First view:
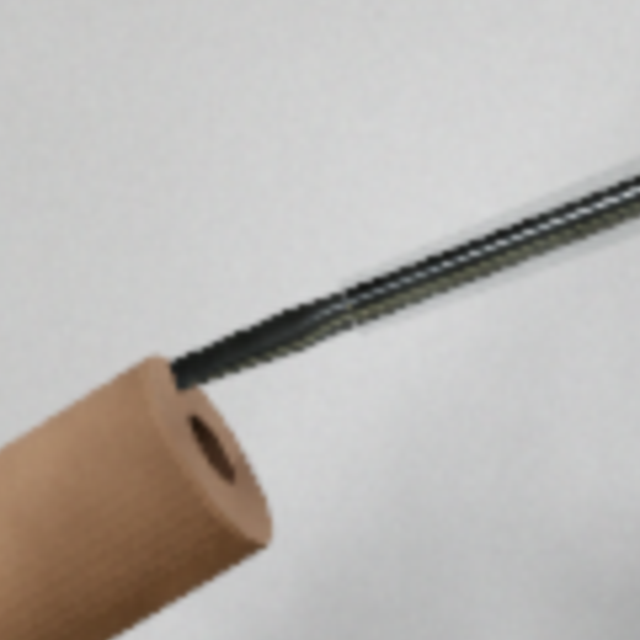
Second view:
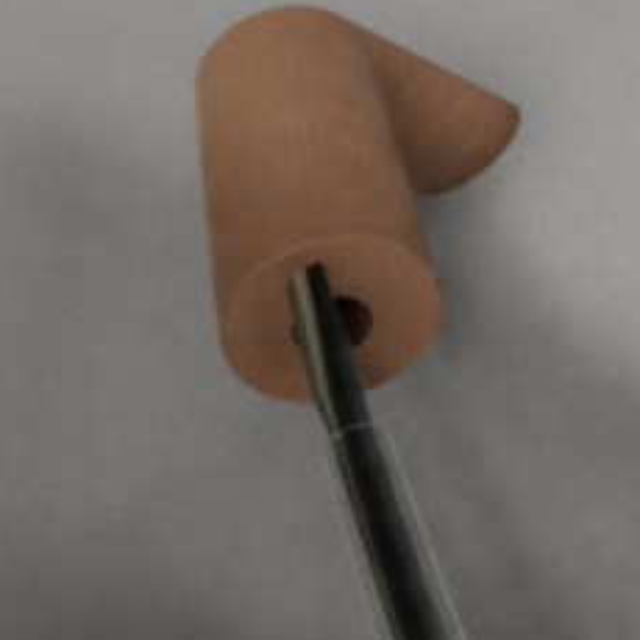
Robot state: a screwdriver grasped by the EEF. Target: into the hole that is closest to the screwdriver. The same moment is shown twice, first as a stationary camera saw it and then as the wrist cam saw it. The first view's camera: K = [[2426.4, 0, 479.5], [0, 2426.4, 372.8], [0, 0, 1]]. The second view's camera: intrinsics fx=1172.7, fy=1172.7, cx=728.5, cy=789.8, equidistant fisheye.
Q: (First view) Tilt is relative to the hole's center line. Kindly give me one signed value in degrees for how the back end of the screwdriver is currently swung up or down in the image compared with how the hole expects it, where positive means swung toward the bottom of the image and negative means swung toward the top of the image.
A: +10°

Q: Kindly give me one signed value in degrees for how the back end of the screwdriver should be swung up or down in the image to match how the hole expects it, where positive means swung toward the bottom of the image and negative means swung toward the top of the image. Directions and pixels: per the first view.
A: -10°

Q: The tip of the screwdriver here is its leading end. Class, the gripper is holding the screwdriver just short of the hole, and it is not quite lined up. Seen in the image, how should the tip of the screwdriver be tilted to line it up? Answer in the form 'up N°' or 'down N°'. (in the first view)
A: down 10°

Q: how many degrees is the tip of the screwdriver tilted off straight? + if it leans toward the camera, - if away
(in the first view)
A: +11°

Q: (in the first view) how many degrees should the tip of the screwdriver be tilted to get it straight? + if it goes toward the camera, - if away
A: -11°

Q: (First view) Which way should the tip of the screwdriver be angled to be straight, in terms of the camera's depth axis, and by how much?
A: Away from the camera, 11°

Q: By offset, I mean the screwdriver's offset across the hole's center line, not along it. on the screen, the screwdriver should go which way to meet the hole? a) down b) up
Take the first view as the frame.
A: a

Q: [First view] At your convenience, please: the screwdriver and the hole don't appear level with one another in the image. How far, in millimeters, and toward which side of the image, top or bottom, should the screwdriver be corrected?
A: Toward the bottom, 6.0 mm

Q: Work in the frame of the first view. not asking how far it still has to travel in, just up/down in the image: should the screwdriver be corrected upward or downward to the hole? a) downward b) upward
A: a

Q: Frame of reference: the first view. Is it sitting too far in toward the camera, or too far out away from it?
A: Too far in toward the camera

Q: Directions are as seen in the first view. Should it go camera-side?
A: No.

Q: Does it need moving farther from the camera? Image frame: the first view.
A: Yes.
